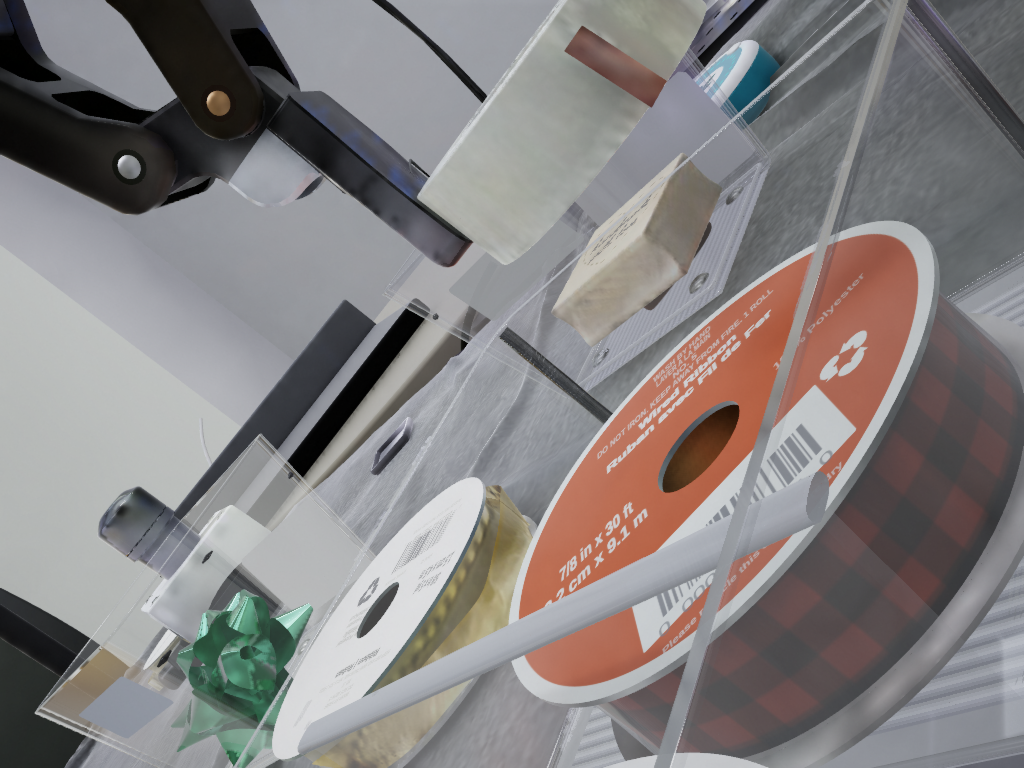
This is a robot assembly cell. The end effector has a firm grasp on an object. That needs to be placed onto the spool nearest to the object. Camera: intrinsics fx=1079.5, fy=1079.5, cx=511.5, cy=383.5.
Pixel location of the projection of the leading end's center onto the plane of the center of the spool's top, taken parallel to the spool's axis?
(799, 311)
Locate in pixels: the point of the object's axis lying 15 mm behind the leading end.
(531, 78)
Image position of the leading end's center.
(602, 136)
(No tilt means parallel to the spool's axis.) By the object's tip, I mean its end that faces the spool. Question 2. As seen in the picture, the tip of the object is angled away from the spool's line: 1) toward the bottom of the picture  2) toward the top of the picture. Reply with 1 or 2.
2
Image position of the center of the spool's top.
(696, 445)
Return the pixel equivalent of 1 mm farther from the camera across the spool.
2.2
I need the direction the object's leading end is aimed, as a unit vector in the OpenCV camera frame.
[0.79, 0.58, 0.19]
